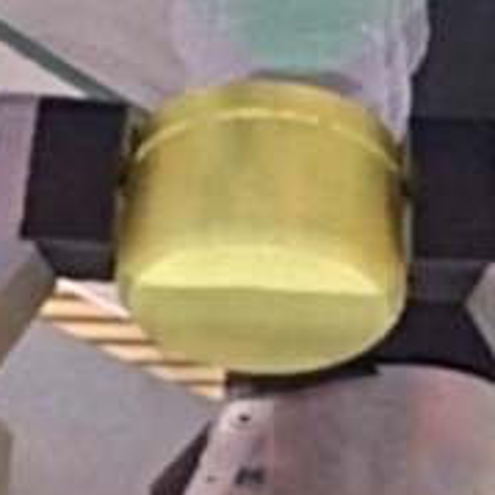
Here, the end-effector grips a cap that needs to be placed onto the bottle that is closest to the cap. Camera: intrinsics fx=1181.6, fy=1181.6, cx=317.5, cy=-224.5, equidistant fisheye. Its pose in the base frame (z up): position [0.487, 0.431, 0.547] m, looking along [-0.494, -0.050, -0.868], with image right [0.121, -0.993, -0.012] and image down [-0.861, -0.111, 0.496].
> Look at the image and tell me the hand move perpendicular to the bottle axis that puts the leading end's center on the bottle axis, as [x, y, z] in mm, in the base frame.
[0.6, -3.1, 0.0]
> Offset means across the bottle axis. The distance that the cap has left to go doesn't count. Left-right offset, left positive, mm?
3.1 mm
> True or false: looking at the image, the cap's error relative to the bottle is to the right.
False
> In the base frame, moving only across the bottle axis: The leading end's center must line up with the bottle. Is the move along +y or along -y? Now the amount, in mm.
-y, 3.1 mm
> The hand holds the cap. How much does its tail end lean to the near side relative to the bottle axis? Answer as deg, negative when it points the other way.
-4.1
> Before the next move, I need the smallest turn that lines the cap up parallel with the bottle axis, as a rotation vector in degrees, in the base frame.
[0, 4, 0]
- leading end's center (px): (266, 170)
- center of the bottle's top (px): (295, 130)
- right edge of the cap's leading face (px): (403, 175)
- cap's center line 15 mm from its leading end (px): (260, 280)
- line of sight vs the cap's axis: 53.1°
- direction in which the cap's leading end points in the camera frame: [0.02, -0.56, 0.83]
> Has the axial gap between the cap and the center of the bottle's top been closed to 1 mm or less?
no
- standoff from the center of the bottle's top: 6.2 mm
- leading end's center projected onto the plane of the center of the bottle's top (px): (269, 130)
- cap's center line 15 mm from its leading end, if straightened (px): (260, 275)
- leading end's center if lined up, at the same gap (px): (294, 169)
